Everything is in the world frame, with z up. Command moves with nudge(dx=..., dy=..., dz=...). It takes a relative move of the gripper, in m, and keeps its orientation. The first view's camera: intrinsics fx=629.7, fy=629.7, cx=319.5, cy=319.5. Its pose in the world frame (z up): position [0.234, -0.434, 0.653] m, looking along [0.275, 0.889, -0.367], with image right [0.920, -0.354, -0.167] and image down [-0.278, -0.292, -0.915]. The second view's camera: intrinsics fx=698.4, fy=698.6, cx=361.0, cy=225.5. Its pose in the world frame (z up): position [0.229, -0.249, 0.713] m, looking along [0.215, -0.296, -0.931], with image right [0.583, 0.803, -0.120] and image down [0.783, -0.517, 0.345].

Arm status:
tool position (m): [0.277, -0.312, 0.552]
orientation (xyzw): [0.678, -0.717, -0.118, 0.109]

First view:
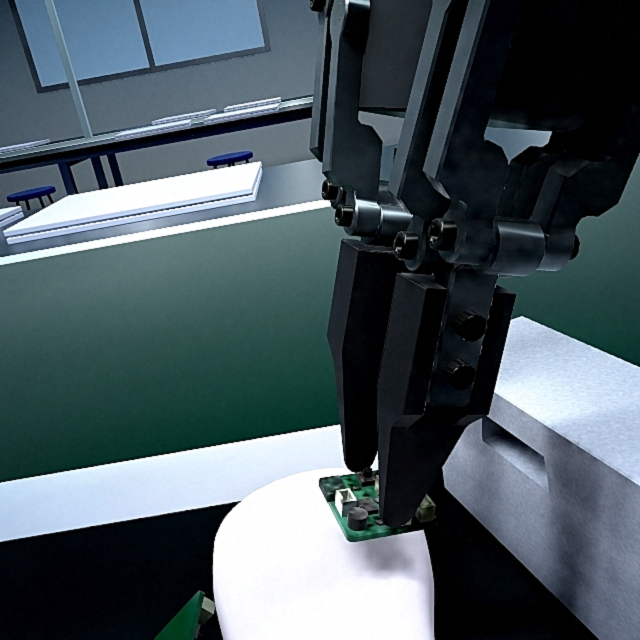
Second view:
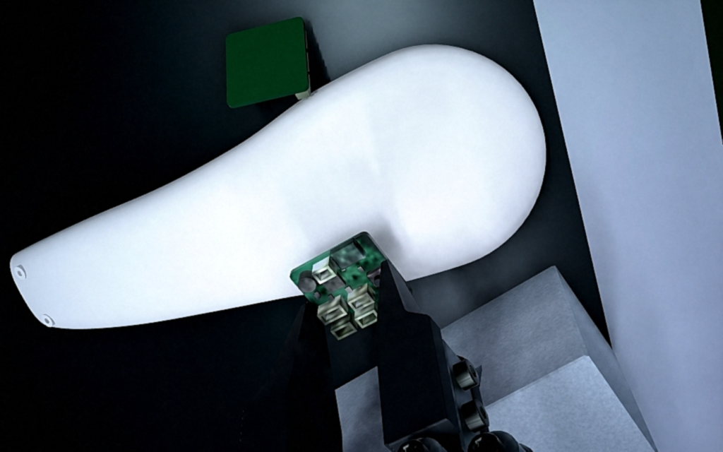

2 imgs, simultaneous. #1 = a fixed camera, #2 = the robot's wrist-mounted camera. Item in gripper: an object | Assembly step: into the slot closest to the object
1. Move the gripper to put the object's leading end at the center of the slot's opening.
nudge(dx=0.029, dy=0.000, dz=0.000)
